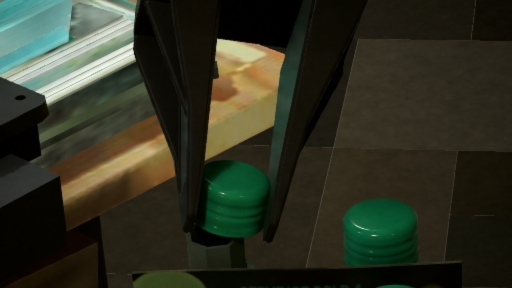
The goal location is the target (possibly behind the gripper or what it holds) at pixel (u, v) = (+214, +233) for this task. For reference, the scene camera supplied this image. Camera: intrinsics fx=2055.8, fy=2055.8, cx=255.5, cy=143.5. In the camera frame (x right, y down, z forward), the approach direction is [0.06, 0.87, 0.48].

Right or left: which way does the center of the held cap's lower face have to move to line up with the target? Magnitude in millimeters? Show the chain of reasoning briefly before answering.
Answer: Bottom at [226, 218], target at [214, 233]
Gap along the axis ≈ 3.9 mm
Pushed straight on, it lands at [227, 228]
Its miss has a component of 13.3 px right
Scale that way ≈ 2.96 px/mm
Offset = 13.3 / 2.96 = 4.5 mm
=> 4.5 mm left
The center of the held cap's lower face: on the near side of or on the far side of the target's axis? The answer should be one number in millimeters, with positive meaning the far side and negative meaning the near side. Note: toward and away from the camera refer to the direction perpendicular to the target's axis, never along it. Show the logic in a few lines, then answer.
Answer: Bottom at [226, 218], target at [214, 233]
Gap along the axis ≈ 3.9 mm
Pushed straight on, it lands at [227, 228]
Its miss has a component of 3.8 px to the far side
Scale that way ≈ 1.54 px/mm
Offset = 3.8 / 1.54 = 2.5 mm
=> 2.5
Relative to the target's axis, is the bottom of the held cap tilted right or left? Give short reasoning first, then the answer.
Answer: Bottom at [226, 218]
10 mm back along its center line: [231, 192]
If it were straight, that would be at [224, 193]
The difference has a component of 7.0 px right
At about 2.99 px/mm, that's 7.0 / 2.99 = 2.3 mm
Its rear end leans asin(2.3 / 10) = 13° that way, so its bottom points left
=> Left
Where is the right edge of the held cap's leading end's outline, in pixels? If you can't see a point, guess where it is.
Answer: [264, 223]
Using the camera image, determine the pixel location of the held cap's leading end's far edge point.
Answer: [225, 199]
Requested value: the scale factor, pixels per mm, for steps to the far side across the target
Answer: 1.5
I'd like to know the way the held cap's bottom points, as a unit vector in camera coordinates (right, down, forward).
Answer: [-0.17, 0.88, 0.45]
